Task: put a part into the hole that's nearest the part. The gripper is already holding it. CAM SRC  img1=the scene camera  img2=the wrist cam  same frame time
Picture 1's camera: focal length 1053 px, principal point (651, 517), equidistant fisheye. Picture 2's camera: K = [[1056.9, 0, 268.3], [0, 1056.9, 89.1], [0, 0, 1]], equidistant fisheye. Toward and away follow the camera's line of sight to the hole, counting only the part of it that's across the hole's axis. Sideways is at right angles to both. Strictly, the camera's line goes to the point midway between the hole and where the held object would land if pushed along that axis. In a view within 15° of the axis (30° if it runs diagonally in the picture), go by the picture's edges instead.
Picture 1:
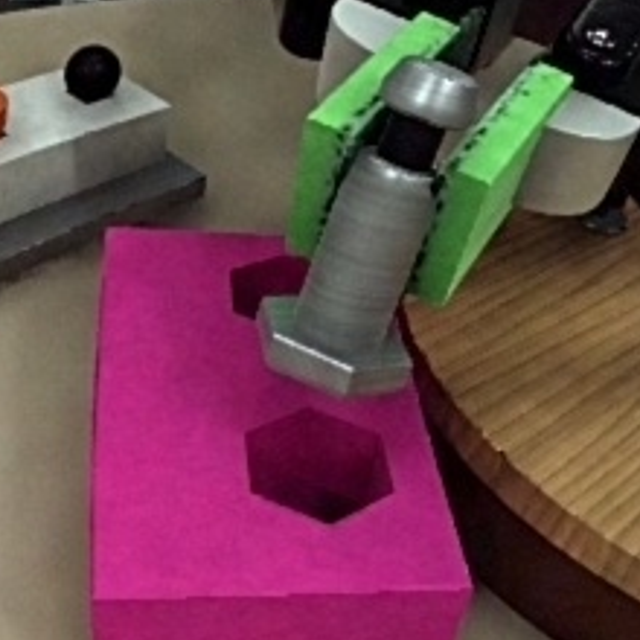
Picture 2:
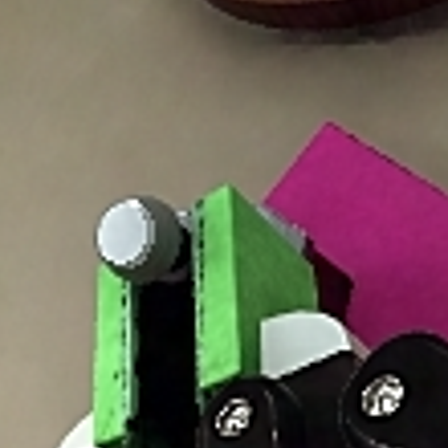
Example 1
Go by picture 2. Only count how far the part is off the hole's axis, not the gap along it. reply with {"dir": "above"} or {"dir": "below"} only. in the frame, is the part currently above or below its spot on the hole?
{"dir": "above"}

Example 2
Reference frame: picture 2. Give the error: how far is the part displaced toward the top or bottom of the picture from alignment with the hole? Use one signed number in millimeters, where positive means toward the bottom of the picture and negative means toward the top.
-1.2 mm

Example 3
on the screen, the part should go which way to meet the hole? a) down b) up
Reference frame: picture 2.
a

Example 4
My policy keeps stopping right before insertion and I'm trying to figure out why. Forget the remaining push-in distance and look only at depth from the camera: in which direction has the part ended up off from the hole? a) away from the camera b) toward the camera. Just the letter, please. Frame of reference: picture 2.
b

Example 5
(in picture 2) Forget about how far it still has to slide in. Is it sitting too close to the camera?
Yes

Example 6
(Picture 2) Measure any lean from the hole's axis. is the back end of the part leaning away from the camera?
no

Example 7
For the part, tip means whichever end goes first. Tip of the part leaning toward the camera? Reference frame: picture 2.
No

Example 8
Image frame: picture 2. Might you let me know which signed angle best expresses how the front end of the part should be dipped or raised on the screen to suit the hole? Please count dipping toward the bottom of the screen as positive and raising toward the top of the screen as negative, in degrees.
+11°
